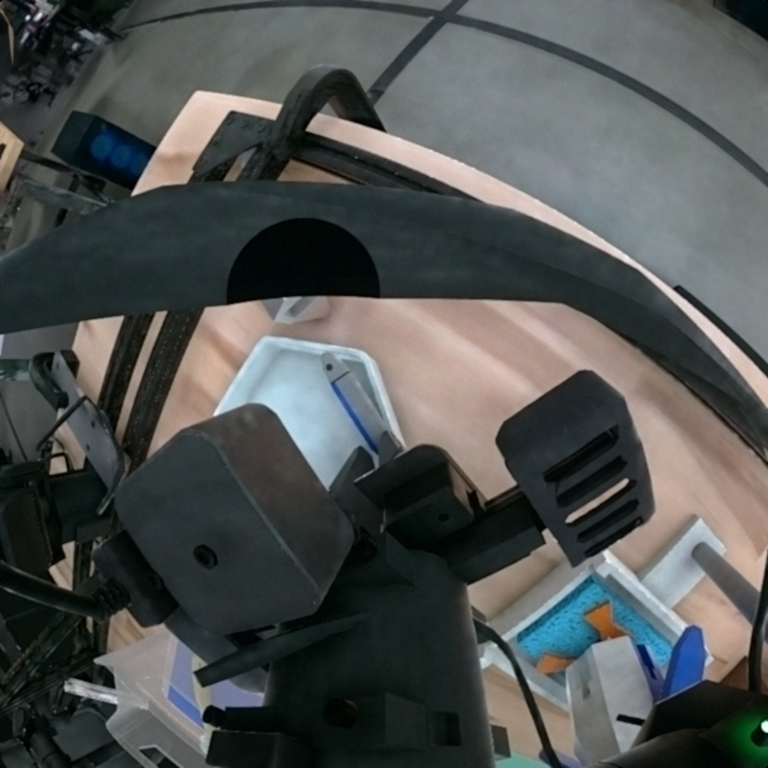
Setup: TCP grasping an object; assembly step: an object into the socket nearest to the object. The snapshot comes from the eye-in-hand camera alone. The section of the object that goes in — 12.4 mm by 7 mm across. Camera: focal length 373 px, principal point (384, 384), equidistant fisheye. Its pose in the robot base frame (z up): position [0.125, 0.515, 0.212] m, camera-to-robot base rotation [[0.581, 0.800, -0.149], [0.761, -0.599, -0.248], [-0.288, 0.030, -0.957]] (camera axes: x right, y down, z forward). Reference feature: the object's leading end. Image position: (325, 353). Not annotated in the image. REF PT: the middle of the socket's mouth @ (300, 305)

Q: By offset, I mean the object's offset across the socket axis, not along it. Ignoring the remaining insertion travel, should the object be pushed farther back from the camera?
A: No.
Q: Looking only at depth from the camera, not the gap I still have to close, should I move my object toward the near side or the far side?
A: Toward the near side.
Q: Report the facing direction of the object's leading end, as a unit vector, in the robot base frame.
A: [-0.99, 0.08, 0.09]
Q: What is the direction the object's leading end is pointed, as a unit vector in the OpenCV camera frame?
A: [-0.54, -0.84, 0.04]
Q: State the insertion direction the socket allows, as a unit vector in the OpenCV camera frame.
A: [-0.58, -0.80, 0.15]
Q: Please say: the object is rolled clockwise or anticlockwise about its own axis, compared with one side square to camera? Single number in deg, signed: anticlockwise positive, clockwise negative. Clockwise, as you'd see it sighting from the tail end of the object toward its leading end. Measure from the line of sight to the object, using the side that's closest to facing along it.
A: 18
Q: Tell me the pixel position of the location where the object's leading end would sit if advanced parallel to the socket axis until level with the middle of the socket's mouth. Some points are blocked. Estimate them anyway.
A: (297, 312)
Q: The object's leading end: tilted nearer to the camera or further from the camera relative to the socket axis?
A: nearer
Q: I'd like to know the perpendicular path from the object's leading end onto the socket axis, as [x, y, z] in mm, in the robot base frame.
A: [0.0, 5.2, 3.4]
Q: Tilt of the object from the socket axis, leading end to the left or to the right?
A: right
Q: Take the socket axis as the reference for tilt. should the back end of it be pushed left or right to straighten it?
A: right
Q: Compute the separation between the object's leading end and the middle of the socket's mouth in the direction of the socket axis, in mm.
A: 28.1
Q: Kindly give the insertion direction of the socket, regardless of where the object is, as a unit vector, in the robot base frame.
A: [-1.00, 0.00, 0.00]
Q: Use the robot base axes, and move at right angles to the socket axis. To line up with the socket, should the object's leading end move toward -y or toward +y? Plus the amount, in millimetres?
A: 5.2 mm +y
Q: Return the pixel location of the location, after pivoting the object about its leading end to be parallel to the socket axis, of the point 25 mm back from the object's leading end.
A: (352, 391)
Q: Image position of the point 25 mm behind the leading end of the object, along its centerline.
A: (350, 393)
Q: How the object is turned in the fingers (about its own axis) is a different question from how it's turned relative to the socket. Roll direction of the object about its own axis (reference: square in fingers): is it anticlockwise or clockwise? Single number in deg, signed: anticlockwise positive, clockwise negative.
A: -1
